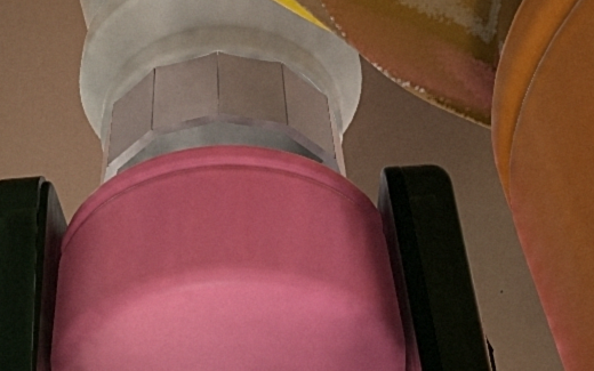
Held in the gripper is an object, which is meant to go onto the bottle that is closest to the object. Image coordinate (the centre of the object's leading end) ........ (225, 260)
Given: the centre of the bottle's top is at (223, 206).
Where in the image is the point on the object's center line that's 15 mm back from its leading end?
(229, 365)
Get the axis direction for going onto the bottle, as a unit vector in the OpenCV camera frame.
[0.00, -0.66, 0.75]
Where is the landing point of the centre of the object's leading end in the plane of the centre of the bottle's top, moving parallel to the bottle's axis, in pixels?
(223, 176)
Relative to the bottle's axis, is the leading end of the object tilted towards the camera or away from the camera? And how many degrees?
Away, 1°
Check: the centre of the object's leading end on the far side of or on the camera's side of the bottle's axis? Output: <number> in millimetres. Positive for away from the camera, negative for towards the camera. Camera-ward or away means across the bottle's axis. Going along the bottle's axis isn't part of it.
-5.8
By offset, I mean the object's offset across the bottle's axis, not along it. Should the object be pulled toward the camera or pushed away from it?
pushed
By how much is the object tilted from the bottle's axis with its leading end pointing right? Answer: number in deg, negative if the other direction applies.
-1
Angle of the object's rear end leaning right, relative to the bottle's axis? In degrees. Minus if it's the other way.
1
